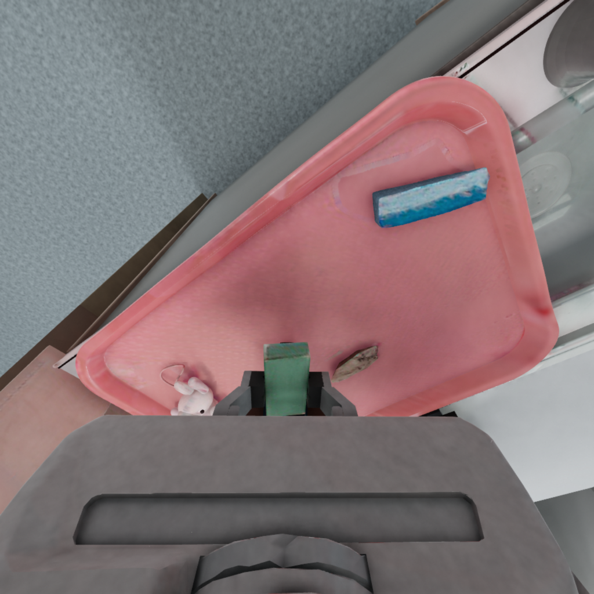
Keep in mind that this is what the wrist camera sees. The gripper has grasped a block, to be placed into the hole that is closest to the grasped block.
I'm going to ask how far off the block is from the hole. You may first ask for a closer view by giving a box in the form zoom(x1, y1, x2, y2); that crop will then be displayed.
zoom(230, 340, 360, 470)
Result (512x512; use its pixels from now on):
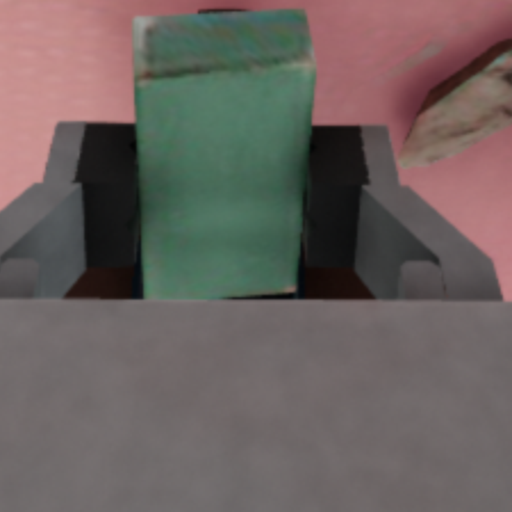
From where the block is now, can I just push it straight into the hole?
No. Turn the block 6° clockwise, as seen from its rear end. Then guide it straight in.
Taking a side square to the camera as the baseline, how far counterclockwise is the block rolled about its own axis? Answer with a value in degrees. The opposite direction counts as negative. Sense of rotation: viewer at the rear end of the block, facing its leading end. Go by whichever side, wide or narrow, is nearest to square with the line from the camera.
5
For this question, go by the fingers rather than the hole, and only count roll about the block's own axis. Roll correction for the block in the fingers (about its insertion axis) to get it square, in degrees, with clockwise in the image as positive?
5°
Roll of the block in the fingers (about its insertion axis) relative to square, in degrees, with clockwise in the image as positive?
-5°
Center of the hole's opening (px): (218, 277)
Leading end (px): (218, 268)
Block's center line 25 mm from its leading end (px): (219, 186)
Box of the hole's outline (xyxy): [136, 242, 298, 313]
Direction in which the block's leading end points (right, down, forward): [-0.04, 0.82, 0.57]
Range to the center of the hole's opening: 22.5 cm
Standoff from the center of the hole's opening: 3.0 mm
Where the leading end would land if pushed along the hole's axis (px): (218, 277)
